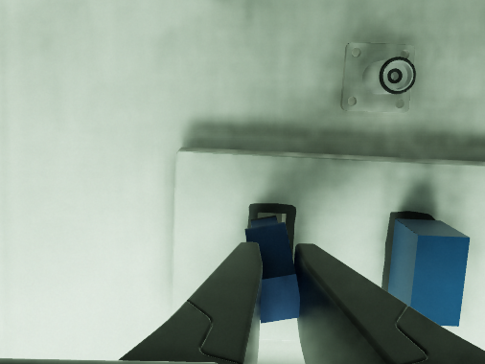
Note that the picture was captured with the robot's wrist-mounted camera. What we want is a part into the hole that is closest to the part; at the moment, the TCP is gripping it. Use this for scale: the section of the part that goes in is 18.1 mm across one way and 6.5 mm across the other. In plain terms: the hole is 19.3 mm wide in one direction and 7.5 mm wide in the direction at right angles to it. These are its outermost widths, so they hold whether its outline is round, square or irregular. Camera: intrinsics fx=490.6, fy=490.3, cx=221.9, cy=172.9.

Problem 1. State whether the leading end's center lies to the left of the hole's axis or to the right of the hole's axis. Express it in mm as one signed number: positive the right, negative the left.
0
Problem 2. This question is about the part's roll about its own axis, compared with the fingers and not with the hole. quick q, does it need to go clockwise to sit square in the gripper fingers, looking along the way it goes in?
yes
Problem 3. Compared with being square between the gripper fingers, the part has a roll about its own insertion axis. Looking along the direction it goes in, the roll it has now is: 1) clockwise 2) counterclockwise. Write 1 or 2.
2
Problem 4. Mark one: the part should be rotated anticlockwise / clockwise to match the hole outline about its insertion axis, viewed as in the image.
clockwise
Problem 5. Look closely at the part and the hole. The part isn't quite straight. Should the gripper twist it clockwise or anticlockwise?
clockwise
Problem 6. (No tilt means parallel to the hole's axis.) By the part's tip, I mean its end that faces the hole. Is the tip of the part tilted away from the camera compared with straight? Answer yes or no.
no
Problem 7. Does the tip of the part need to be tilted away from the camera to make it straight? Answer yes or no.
yes
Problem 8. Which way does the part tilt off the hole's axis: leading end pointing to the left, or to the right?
right
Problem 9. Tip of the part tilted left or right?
Right
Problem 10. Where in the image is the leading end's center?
(269, 250)
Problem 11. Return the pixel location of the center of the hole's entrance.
(269, 249)
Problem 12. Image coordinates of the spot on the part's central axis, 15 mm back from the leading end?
(273, 276)
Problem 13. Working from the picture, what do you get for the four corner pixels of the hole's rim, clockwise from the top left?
(257, 211), (286, 213), (281, 285), (252, 283)
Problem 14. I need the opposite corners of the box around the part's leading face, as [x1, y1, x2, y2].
[250, 215, 287, 284]
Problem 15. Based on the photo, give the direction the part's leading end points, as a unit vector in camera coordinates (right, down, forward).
[0.02, -0.23, 0.97]
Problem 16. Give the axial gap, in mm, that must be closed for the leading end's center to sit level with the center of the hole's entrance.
1 mm
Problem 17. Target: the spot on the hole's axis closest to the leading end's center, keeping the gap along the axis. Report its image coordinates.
(270, 250)
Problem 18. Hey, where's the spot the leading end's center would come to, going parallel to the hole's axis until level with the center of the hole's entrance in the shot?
(268, 249)
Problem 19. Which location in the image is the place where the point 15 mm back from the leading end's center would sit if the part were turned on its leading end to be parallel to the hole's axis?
(274, 271)
